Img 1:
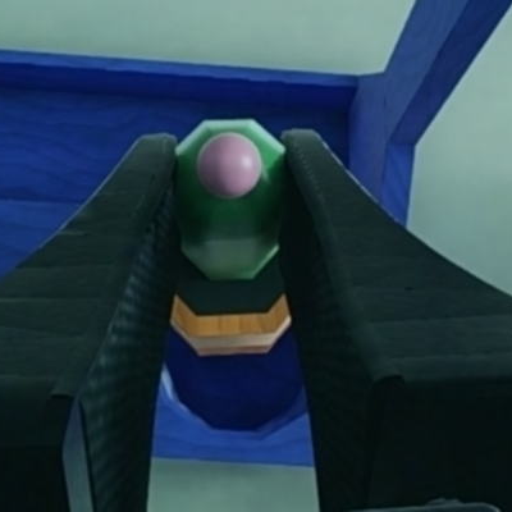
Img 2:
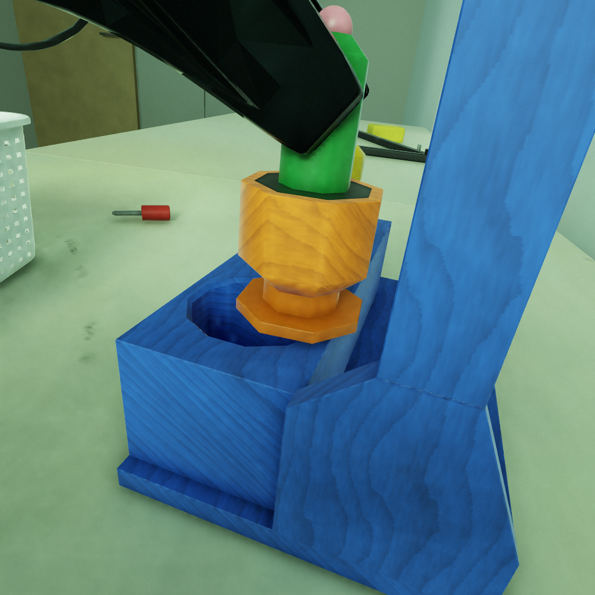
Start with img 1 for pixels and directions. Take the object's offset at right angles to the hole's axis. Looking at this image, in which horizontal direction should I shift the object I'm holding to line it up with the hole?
To the right.
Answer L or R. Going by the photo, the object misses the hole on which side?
L
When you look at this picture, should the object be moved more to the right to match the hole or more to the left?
right
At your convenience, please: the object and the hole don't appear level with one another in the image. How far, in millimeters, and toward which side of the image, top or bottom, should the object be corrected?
Toward the bottom, 14.1 mm
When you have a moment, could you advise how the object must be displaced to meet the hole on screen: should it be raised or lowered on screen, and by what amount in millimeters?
Lowered, 14.1 mm
